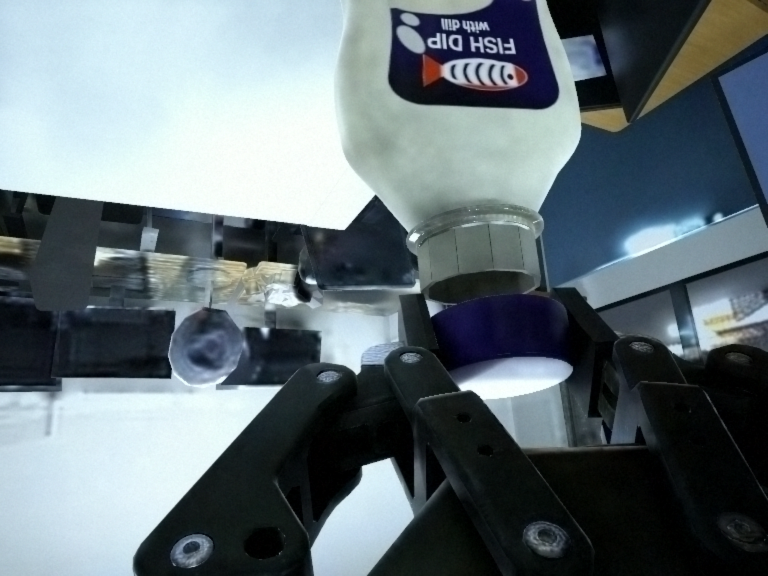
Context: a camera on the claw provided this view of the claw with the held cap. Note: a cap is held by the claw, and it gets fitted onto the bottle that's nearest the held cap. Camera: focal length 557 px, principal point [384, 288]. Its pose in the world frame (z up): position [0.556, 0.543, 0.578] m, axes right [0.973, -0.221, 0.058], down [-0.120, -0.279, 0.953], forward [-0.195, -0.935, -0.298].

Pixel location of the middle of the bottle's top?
[480, 288]

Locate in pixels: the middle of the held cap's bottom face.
[492, 323]

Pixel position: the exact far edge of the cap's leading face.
[495, 347]

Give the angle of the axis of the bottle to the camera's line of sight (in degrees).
74 degrees

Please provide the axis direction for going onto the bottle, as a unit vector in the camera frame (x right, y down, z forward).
[-0.06, -0.95, 0.30]

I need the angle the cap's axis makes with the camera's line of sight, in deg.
68 degrees

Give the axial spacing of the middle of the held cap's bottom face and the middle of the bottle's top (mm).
11 mm

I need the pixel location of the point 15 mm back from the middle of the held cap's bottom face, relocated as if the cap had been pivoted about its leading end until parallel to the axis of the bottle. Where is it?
[498, 375]

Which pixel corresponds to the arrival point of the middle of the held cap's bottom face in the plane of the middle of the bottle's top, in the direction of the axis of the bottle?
[488, 287]

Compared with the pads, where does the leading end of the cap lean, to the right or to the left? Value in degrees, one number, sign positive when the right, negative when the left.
0

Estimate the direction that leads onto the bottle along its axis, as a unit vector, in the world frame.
[0.00, 0.00, -1.00]

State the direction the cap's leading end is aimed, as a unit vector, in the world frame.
[-0.03, -0.16, -0.99]

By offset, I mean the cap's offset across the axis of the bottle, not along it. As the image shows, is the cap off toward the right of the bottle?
Yes

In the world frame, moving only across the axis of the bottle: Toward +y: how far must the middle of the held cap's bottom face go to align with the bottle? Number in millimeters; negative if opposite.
-1

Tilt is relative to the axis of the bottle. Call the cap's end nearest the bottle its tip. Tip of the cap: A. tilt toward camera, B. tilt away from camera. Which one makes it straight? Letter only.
A

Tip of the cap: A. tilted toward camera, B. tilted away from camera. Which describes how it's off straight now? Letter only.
B
